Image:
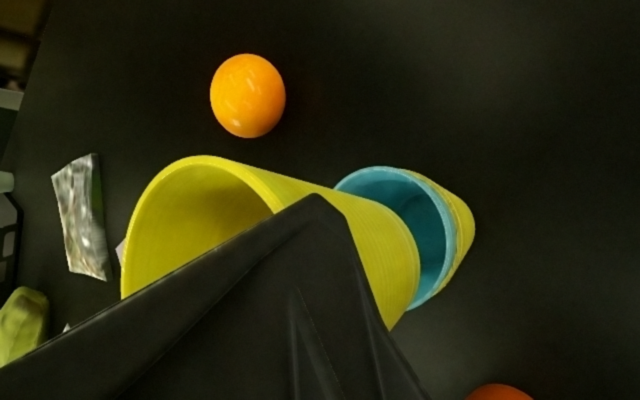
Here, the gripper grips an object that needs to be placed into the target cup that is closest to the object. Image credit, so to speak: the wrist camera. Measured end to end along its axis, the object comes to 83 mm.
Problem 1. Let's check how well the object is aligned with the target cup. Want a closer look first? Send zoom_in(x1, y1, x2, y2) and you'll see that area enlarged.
zoom_in(200, 20, 550, 370)
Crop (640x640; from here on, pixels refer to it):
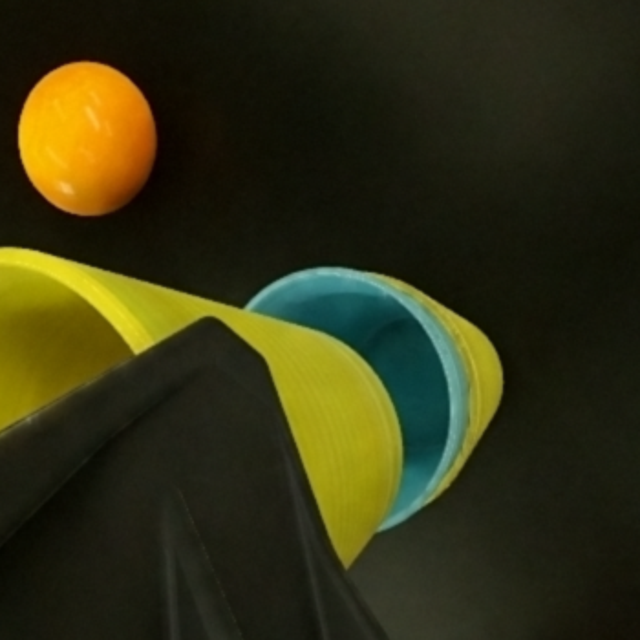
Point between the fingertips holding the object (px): (204, 352)
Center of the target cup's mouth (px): (322, 401)
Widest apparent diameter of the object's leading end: 234 px
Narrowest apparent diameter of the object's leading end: 198 px

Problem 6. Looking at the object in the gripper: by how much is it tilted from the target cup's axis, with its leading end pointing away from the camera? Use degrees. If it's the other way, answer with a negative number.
0

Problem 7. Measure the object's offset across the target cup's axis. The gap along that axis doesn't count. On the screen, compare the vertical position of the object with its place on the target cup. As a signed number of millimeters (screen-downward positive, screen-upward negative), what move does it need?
-8.1 mm

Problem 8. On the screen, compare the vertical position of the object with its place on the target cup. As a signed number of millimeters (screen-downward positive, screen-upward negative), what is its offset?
+8.1 mm

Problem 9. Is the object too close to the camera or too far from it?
Too close

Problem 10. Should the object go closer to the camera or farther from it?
Farther
